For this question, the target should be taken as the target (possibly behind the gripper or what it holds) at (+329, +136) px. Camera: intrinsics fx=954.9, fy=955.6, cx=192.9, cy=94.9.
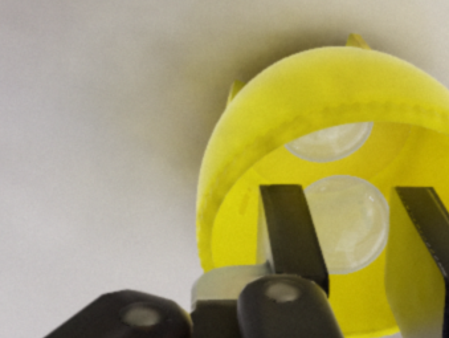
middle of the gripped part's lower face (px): (336, 217)
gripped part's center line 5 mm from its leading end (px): (340, 233)
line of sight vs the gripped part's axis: 35°
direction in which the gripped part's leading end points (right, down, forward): [-0.02, -0.45, 0.89]
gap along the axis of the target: 23 mm
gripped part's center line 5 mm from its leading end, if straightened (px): (341, 236)
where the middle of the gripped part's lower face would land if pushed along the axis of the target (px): (316, 140)
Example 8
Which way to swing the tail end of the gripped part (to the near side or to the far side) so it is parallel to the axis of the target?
far side
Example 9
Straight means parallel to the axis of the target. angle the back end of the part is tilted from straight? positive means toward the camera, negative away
+9°
